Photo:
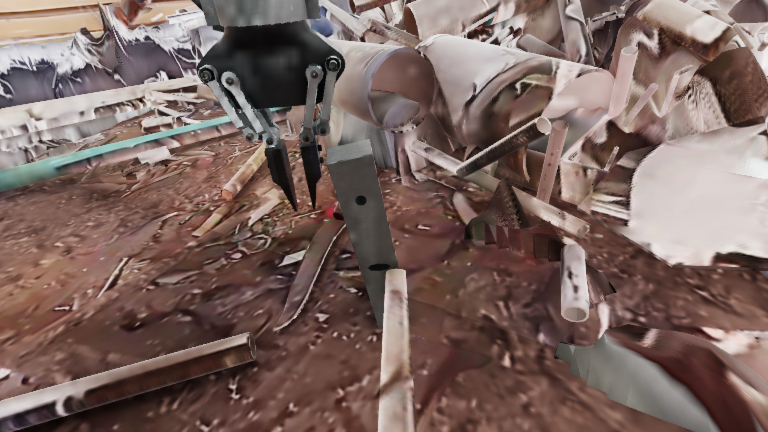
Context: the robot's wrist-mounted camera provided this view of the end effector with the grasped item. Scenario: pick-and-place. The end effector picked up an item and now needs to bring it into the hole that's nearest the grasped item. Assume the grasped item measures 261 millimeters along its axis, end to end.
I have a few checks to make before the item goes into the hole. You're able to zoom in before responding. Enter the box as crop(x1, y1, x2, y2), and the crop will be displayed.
crop(370, 220, 470, 320)
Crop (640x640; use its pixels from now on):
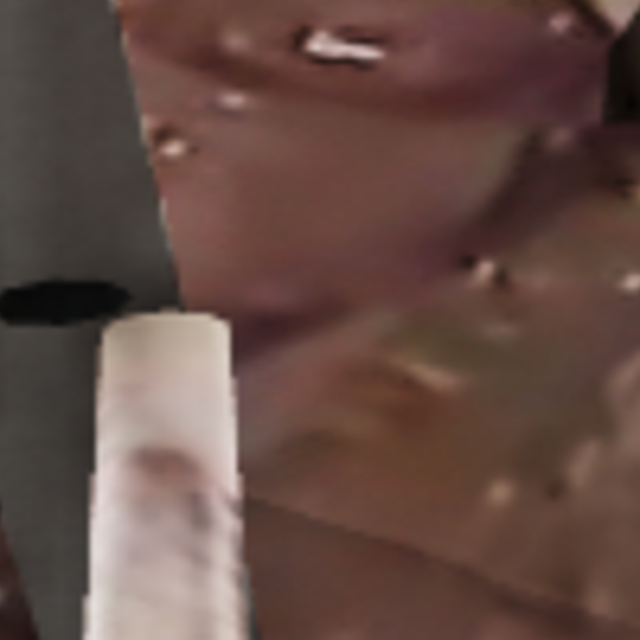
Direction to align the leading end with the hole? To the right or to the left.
Left
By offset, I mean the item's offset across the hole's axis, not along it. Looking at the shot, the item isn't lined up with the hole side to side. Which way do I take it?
Left
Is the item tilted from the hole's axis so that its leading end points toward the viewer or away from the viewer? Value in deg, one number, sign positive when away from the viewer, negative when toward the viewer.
17
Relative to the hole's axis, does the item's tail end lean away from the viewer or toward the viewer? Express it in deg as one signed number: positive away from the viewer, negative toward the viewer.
-17
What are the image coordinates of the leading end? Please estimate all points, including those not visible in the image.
(164, 328)
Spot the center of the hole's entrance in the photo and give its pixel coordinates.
(59, 302)
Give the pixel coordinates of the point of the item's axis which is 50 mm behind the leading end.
(167, 579)
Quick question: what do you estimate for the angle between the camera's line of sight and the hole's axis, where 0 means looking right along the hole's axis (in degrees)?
42°
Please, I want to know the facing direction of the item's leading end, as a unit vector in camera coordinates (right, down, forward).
[0.03, -0.30, 0.95]
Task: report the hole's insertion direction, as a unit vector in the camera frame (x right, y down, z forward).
[-0.11, -0.55, 0.83]
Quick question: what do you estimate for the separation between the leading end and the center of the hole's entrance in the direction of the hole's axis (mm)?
8.7 mm
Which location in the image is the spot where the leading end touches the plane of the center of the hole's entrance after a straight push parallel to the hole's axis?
(154, 277)
